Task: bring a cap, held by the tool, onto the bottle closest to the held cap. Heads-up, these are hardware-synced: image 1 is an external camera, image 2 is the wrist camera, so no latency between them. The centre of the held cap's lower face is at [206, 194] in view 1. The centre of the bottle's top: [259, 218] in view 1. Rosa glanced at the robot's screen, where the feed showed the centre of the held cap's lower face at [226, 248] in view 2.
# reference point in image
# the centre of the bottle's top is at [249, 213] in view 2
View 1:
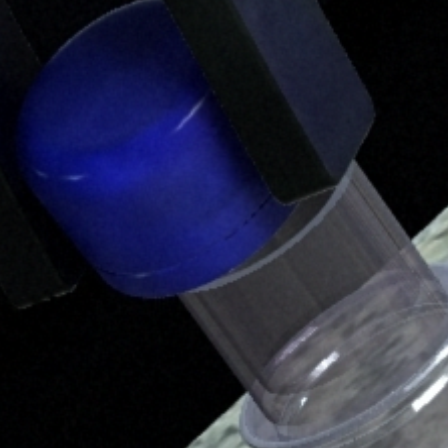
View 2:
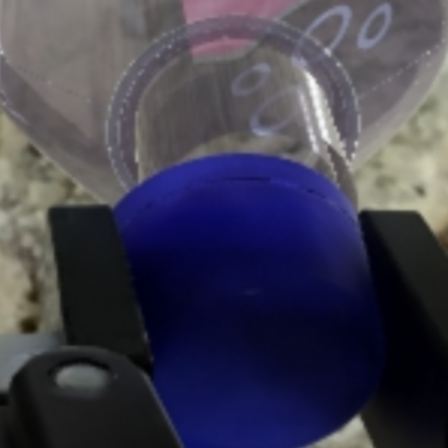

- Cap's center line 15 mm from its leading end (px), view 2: [244, 352]
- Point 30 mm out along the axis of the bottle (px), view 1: [113, 13]
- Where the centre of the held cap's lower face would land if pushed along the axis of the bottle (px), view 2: [222, 221]
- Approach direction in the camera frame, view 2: [0.02, -0.42, 0.91]
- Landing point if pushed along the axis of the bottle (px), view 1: [235, 234]

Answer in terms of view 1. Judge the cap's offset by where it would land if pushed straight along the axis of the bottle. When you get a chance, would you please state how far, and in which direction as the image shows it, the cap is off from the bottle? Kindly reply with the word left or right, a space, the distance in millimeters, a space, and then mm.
left 3.3 mm

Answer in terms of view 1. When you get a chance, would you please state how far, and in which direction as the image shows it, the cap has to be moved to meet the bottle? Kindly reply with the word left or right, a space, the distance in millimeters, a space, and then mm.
right 3.3 mm
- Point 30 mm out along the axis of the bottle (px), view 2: [281, 368]
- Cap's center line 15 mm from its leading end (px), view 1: [135, 110]

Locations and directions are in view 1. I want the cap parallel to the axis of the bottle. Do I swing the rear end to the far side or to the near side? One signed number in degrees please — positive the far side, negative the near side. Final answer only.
15

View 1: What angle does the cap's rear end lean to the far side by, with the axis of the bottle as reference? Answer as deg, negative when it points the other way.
-15
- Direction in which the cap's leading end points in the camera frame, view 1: [0.49, 0.63, 0.60]
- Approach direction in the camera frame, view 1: [0.52, 0.76, 0.38]
